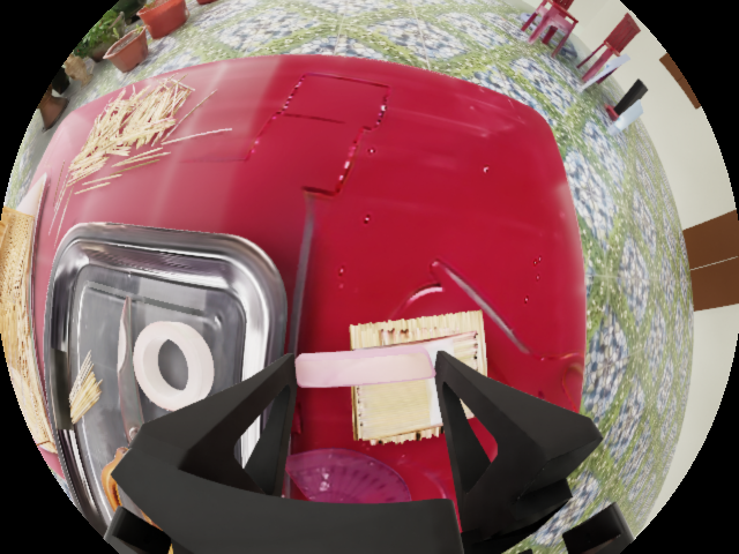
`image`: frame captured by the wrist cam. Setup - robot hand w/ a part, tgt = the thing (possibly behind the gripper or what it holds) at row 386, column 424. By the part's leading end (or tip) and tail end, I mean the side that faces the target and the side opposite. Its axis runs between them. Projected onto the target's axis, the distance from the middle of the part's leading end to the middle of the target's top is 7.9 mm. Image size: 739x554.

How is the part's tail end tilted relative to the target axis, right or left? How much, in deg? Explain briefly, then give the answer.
Leading end at (364, 364)
10 mm back along its center line: (364, 371)
If it were straight, that would be at (367, 368)
The difference has a component of 3.5 px left
At about 2.28 px/mm, that's 3.5 / 2.28 = 1.5 mm
Its tail end leans asin(1.5 / 10) = 9° that way, so its leading end points right
Answer: 9 deg left
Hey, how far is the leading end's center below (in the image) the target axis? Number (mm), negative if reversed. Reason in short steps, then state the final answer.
Leading end at (364, 364), target at (424, 386)
Gap along the axis ≈ 7.9 mm
Pushed straight on, it lands at (362, 362)
Its miss has a component of 28.3 px up in the image
Scale that way ≈ 1.86 px/mm
Offset = 28.3 / 1.86 = 15.2 mm
Answer: -15.2
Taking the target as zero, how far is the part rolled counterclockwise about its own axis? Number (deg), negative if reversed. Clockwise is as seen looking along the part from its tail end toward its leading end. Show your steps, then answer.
Across its leading end, its midline runs from (299, 367) to (431, 357)
Matched to the target, that would run from (299, 366) to (431, 358)
So it's rolled about 1° counterclockwise
Answer: 1
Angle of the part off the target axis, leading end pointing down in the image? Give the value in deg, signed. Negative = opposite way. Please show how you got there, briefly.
Leading end at (364, 364)
10 mm back along its center line: (364, 371)
If it were straight, that would be at (367, 368)
The difference has a component of 3.8 px down in the image
At about 2.22 px/mm, that's 3.8 / 2.22 = 1.7 mm
Its tail end leans asin(1.7 / 10) = 10° that way, so its leading end points up in the image
Answer: -10
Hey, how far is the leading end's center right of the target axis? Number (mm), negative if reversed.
-32.7
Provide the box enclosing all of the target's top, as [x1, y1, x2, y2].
[351, 329, 481, 442]
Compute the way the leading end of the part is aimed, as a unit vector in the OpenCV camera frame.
[0.01, 0.01, 1.00]
